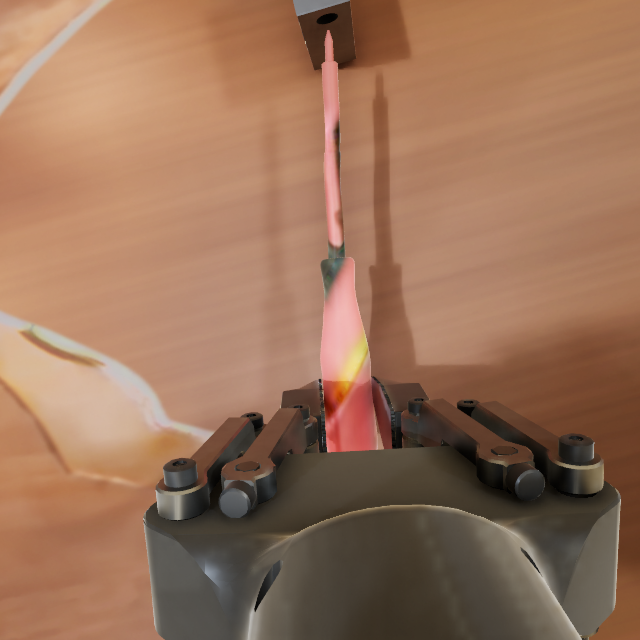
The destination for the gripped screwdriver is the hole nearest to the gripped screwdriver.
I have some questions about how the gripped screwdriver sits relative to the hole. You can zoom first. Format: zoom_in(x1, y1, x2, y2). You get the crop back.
zoom_in(270, 0, 380, 110)
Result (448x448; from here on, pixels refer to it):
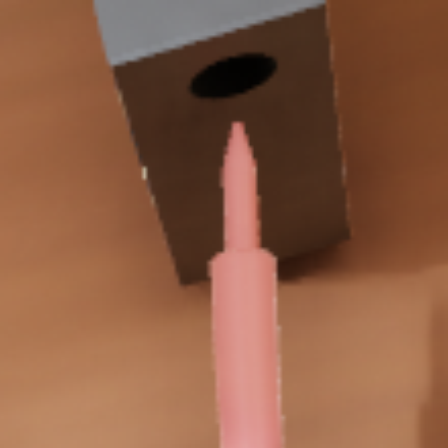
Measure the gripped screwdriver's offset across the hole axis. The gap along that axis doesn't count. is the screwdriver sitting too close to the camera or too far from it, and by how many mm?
too far from the camera, 3 mm
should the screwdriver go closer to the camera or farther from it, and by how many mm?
closer to the camera, 3 mm
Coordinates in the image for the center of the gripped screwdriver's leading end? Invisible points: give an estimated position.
(237, 123)
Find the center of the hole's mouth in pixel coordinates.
(232, 76)
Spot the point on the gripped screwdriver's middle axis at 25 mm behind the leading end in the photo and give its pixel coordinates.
(254, 408)
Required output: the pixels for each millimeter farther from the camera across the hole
4.9
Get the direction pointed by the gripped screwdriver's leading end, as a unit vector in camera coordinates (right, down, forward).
[-0.06, -1.00, -0.06]
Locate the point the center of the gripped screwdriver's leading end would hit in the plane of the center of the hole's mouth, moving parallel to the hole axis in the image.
(230, 94)
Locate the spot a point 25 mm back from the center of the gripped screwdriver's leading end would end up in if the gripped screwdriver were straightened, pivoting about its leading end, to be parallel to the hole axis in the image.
(302, 400)
